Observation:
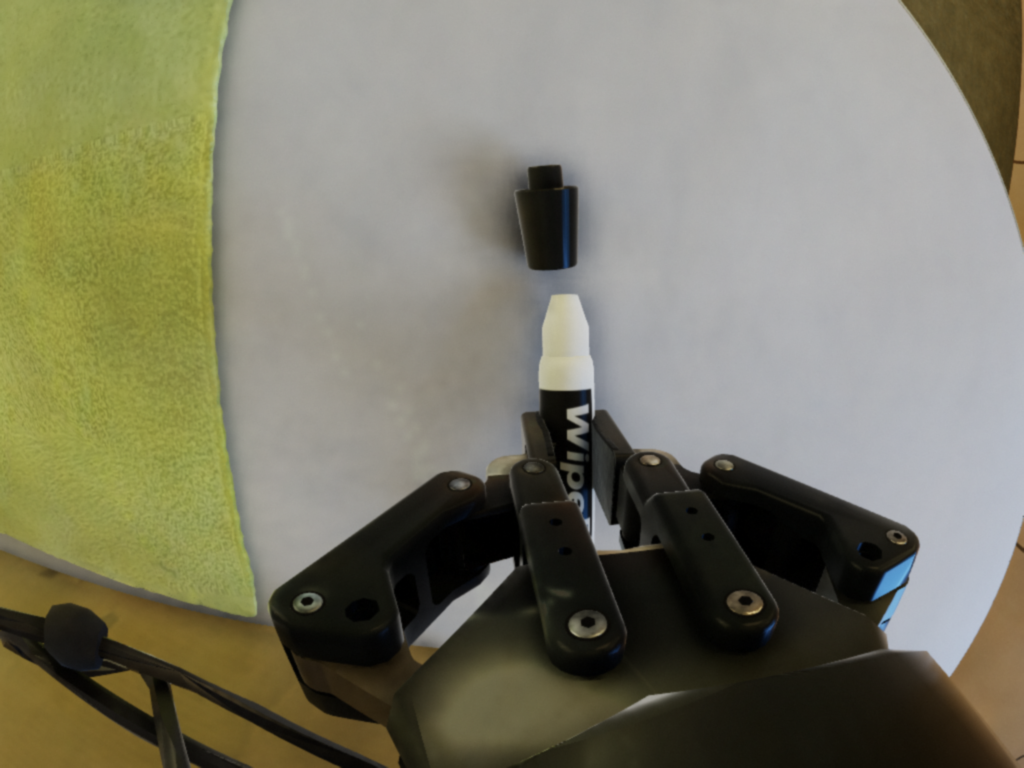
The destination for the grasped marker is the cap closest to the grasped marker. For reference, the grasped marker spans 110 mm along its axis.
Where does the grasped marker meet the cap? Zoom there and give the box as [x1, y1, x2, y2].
[420, 220, 680, 480]
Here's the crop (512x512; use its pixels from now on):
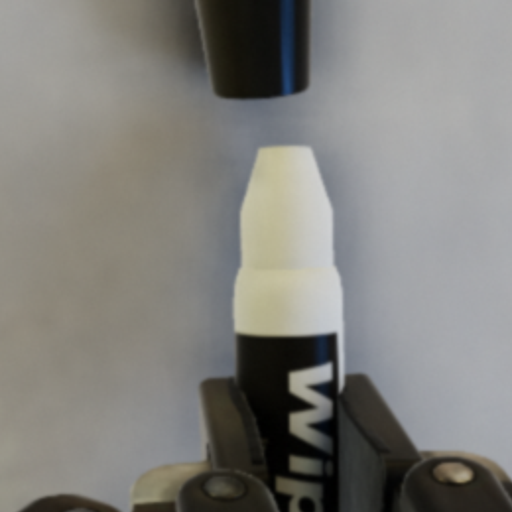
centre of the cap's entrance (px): (261, 87)
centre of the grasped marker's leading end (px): (284, 147)
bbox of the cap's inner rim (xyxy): [214, 79, 308, 97]
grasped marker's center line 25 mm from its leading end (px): (287, 306)
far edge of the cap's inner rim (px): (260, 79)
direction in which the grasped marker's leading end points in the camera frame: [-0.02, -0.99, -0.11]
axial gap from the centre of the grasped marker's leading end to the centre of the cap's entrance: 9.8 mm
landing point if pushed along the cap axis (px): (280, 86)
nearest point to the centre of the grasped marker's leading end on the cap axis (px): (265, 148)
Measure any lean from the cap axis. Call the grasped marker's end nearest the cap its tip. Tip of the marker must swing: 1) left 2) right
1
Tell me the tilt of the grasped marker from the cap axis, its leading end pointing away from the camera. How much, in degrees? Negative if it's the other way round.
17
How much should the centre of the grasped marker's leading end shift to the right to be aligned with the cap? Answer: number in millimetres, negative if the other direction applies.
-3.0
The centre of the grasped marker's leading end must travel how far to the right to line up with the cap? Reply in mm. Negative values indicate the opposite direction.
-3.0
